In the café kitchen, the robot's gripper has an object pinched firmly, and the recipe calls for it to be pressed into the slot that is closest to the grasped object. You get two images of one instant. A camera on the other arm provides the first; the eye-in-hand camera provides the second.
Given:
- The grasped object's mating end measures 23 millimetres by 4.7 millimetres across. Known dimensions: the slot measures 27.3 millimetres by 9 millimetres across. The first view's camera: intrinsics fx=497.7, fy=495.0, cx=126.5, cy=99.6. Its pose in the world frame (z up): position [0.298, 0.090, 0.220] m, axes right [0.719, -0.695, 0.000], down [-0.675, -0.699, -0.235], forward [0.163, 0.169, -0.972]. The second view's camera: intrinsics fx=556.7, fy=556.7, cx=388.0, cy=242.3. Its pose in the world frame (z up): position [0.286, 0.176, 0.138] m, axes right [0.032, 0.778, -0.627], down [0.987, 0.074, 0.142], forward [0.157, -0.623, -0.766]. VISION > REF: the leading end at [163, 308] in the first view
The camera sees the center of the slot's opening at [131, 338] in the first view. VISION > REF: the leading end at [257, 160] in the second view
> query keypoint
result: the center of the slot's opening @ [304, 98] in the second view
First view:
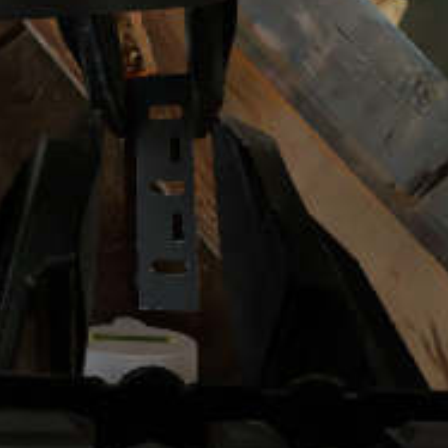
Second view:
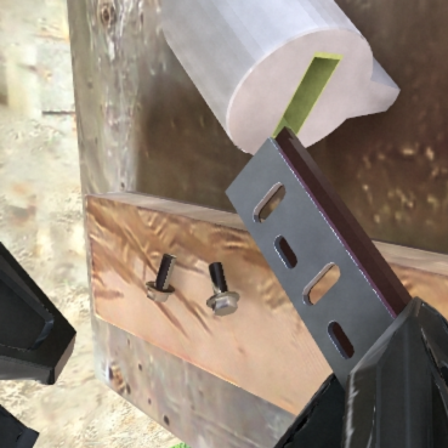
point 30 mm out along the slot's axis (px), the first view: [135, 249]
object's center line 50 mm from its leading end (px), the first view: [159, 151]
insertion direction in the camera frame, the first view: [-0.05, 0.97, -0.23]
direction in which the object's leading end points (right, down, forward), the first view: [0.01, 0.99, -0.16]
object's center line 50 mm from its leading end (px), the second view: [362, 320]
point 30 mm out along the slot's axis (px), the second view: [364, 179]
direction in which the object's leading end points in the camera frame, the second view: [-0.54, -0.74, 0.40]
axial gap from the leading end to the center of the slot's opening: 14 mm
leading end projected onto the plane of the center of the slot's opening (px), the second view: [231, 122]
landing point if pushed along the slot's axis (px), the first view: [161, 354]

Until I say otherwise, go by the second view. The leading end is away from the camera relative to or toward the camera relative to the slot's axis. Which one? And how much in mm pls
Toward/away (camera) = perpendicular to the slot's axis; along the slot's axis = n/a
toward, 9 mm

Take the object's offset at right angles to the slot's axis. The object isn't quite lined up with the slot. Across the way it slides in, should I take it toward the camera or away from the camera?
away

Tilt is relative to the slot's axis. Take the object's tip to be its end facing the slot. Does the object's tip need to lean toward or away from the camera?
It needs to lean toward the camera.

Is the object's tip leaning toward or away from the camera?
It's leaning away from the camera.

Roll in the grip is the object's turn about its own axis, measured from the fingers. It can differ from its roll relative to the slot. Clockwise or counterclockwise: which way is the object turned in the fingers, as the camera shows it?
clockwise

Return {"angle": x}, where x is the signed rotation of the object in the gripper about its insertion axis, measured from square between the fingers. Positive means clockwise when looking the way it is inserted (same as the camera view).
{"angle": 5}

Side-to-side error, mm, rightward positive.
-19 mm

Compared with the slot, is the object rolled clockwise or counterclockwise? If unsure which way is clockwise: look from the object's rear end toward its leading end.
clockwise

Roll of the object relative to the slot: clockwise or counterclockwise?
clockwise

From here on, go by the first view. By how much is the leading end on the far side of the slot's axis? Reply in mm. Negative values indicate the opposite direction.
-19

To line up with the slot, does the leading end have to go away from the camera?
yes
